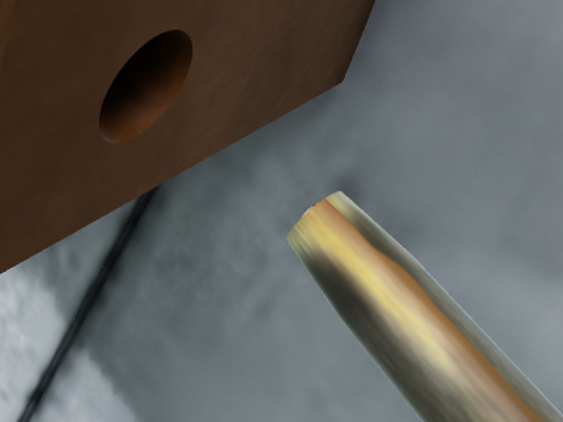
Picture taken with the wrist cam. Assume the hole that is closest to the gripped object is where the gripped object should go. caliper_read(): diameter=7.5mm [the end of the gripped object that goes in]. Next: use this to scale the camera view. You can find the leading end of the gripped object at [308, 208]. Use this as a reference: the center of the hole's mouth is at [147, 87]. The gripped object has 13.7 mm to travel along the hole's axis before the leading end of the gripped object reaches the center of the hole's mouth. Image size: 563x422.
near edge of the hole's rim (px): [121, 68]
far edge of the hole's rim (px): [170, 104]
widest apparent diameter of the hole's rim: 134 px
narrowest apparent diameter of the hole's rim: 60 px
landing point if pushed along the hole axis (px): [177, 112]
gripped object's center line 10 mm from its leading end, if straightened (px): [413, 285]
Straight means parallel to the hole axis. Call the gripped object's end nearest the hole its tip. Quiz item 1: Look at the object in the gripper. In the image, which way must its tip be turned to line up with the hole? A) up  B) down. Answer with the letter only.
B
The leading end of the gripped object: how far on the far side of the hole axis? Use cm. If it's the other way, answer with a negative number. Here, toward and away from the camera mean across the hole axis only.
0.71
